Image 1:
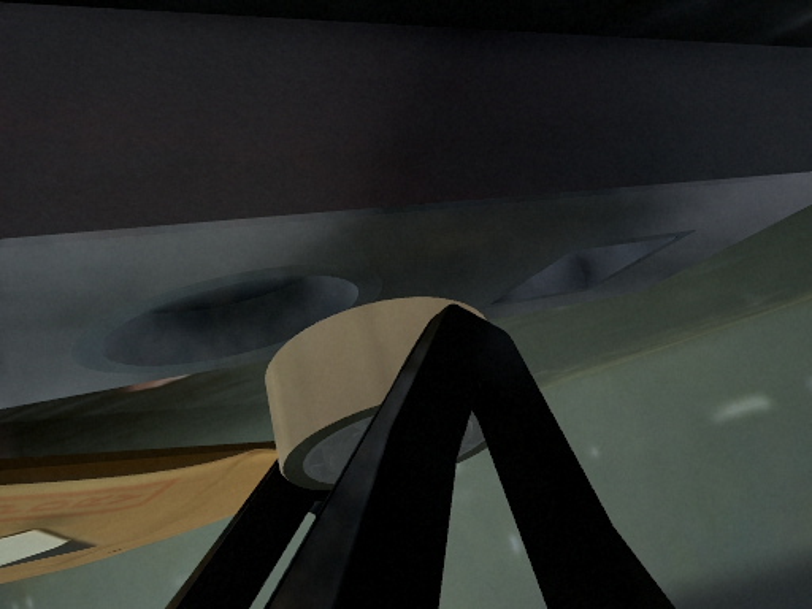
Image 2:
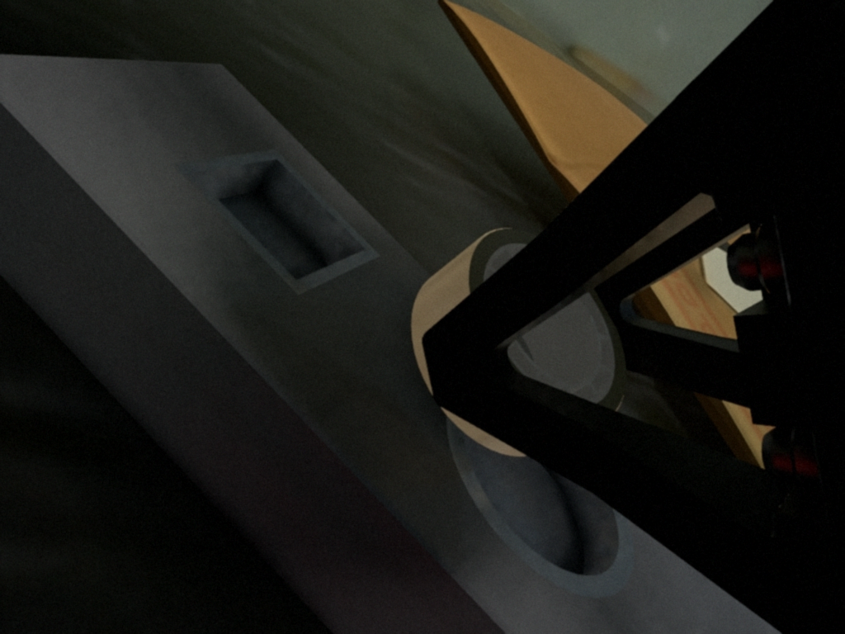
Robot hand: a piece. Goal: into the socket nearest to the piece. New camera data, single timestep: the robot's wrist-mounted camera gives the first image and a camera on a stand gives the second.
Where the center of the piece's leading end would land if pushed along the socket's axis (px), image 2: (461, 388)
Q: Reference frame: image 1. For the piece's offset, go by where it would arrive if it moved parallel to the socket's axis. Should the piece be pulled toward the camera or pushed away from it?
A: pulled
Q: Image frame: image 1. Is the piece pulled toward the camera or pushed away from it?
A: pushed
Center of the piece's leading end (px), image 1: (379, 359)
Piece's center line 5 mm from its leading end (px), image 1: (385, 383)
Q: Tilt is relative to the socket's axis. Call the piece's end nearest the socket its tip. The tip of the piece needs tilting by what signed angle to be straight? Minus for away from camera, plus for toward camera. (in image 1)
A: +16°
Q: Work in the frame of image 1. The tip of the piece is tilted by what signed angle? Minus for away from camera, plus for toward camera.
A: -16°
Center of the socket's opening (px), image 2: (543, 477)
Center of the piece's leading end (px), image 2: (492, 358)
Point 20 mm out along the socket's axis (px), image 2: (613, 422)
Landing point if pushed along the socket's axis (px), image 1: (364, 307)
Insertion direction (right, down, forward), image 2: [-0.60, 0.64, 0.47]
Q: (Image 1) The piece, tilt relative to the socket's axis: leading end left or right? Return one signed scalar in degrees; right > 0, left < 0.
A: 3
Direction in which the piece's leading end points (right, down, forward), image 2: [-0.59, 0.45, 0.67]
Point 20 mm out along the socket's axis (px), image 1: (264, 440)
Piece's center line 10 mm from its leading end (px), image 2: (526, 337)
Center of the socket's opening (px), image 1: (236, 325)
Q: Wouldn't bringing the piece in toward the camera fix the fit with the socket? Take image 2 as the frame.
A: No
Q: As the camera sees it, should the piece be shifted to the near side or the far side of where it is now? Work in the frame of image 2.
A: the far side
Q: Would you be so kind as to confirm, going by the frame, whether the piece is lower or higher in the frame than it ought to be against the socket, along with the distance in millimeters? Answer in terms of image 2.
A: Higher, 25.1 mm
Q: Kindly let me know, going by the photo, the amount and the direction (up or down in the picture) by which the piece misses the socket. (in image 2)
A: Up, 25.1 mm
